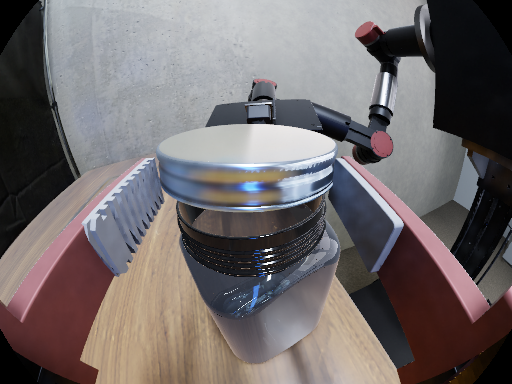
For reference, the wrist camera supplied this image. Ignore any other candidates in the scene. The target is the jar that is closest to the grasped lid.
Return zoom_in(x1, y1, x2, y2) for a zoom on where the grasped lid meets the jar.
zoom_in(110, 70, 380, 340)
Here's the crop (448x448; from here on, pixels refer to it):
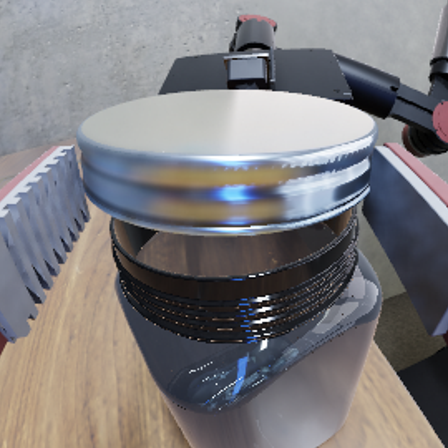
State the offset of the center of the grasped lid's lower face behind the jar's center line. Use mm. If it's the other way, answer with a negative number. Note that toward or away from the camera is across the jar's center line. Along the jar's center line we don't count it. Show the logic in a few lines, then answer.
Lower end at [228, 161], jar at [231, 197]
Gap along the axis ≈ 11.8 mm
Pushed straight on, it lands at [231, 197]
Its miss has a component of 0.3 px toward the viewer
Scale that way ≈ 1.46 px/mm
Offset = 0.3 / 1.46 = 0.2 mm
=> -0.2
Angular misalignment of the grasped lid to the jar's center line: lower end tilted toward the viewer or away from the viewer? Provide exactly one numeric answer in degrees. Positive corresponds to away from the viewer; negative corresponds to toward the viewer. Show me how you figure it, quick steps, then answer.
If it were straight, the grasped lid would be seen about 70° from end-on
It's seen about 70° from end-on
Its top leans 70 - 70 = 0°
=> 0
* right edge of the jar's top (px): [349, 185]
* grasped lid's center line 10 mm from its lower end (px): [227, 128]
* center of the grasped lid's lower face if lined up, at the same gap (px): [227, 161]
